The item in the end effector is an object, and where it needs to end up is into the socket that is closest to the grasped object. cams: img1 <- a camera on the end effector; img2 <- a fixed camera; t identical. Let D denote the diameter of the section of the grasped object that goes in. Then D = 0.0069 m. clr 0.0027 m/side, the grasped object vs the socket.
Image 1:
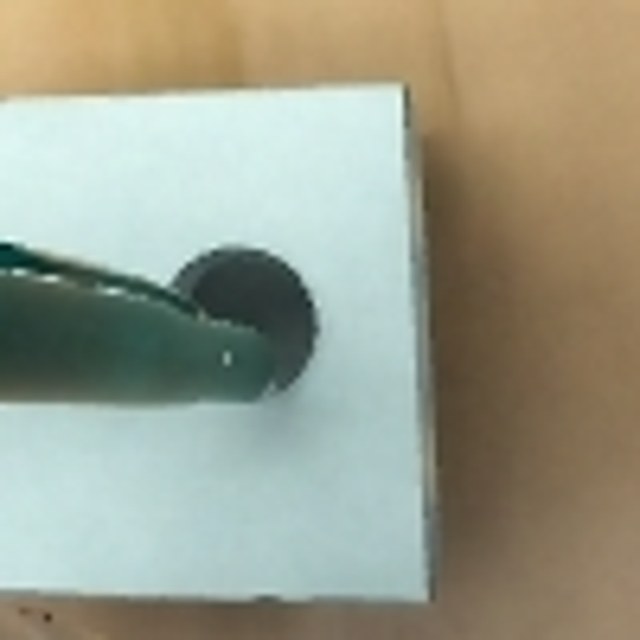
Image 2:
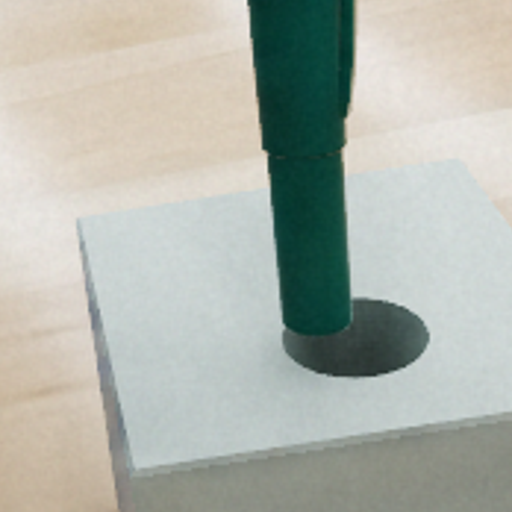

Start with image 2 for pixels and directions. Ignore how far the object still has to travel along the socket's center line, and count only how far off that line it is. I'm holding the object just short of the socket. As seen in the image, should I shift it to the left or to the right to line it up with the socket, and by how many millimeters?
To the right, 3 mm
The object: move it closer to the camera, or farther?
Farther
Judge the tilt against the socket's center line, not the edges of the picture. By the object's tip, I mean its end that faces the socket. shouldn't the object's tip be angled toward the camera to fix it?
no
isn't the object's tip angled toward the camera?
yes
